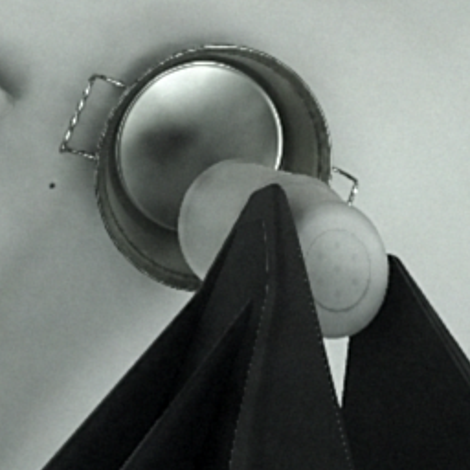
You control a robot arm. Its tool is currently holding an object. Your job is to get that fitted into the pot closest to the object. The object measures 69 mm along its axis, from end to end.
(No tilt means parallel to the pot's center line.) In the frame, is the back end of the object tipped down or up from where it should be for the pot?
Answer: up
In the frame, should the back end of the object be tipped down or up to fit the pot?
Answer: down
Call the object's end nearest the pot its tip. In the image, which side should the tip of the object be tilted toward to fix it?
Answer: Right
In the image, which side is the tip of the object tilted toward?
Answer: Left
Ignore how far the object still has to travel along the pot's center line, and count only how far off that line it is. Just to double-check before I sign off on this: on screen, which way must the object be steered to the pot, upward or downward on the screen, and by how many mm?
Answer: Upward, 16 mm
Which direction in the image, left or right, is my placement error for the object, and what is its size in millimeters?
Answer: Right, 2 mm
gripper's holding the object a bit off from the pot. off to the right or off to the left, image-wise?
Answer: to the right
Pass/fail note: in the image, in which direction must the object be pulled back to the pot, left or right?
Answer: Left
